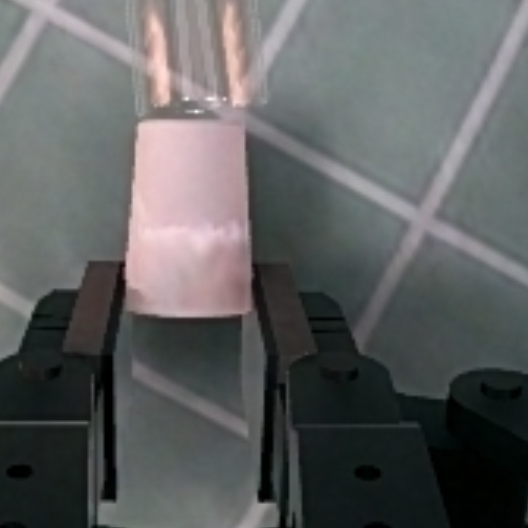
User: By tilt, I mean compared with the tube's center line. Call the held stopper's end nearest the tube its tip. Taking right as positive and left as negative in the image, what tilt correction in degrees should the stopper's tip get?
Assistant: -7.0°
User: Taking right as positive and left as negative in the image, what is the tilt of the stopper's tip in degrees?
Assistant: 7.0°
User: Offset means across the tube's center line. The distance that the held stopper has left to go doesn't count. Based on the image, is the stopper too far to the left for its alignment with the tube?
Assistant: Yes
